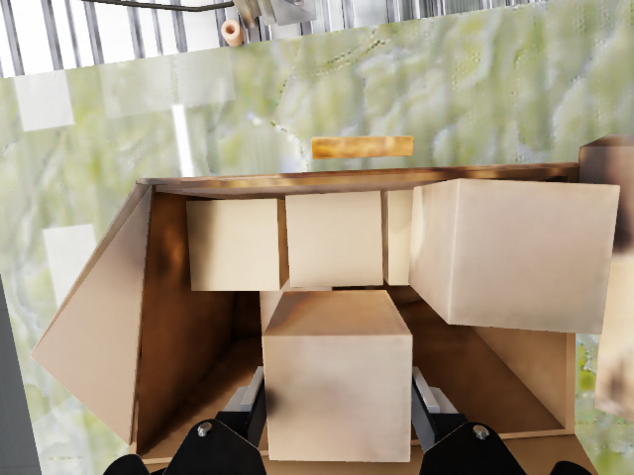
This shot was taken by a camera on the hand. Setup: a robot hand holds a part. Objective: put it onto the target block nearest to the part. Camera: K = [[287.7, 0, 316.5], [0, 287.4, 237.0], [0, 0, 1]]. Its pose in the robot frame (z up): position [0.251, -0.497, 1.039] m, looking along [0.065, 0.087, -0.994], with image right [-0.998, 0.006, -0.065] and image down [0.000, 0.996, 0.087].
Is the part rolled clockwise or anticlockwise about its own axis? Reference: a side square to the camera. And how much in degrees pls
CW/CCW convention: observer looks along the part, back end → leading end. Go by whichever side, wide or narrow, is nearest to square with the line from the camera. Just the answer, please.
0.9 degrees clockwise
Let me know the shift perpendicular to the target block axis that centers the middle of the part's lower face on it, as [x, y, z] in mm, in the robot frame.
[30.6, 1.8, 0.0]
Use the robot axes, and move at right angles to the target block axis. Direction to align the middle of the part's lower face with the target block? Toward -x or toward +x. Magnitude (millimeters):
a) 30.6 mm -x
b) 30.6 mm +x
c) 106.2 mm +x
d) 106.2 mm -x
b
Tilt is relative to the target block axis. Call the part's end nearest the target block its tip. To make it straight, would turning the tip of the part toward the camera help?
No
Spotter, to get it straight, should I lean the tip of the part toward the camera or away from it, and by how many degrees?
Away from the camera, 3.3°
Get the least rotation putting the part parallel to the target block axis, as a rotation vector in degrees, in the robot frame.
[4, 1, 0]
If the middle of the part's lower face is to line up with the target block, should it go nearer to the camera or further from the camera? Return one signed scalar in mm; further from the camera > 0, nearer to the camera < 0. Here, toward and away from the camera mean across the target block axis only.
8.0
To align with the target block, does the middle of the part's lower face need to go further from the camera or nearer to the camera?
further
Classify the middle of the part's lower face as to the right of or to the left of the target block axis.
right
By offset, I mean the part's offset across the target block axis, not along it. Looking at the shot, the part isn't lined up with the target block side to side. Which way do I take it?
Left
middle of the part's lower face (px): x=335, y=336
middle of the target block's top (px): x=296, y=310
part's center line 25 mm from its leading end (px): x=336, y=359
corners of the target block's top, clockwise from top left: x=258, y=276, x=332, y=274, x=334, y=343, x=261, y=343
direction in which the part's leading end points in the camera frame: [0.04, -0.15, 0.99]
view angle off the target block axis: 20.7 degrees
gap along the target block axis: 50.4 mm
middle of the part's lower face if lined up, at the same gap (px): x=285, y=338
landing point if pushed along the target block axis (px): x=335, y=308
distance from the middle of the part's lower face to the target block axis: 30.6 mm
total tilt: 3.8 degrees
